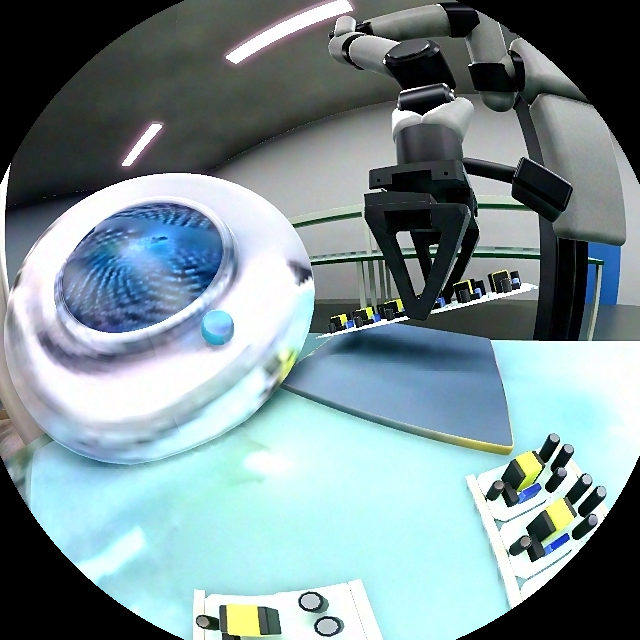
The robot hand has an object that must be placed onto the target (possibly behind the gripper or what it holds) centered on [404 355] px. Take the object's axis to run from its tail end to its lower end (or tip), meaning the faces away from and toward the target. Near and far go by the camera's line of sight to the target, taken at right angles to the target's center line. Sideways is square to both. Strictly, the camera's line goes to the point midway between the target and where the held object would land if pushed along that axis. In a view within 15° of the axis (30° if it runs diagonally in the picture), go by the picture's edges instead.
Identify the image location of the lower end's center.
(421, 313)

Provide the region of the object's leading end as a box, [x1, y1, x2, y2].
[316, 285, 538, 339]

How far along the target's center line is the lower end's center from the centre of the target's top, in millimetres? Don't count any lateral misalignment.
36 mm

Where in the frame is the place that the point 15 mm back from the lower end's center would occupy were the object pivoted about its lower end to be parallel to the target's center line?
(420, 295)

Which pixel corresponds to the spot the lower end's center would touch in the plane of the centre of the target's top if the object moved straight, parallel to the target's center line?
(420, 353)

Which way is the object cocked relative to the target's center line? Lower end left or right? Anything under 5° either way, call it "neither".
Right

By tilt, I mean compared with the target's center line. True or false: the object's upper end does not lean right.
true

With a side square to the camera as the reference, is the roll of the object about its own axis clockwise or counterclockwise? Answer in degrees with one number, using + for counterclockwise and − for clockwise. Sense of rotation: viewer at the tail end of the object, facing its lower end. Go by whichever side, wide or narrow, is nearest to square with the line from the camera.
-19

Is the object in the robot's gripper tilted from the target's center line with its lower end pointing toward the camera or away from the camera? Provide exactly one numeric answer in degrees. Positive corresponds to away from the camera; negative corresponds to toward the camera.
-14

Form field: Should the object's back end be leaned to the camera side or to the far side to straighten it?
The back end should be leaned 14° to the camera side.

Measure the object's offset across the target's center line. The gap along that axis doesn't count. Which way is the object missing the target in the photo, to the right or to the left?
It's missing it to the right.

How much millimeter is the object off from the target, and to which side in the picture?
14 mm to the right

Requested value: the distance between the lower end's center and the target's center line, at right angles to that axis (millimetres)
14 mm
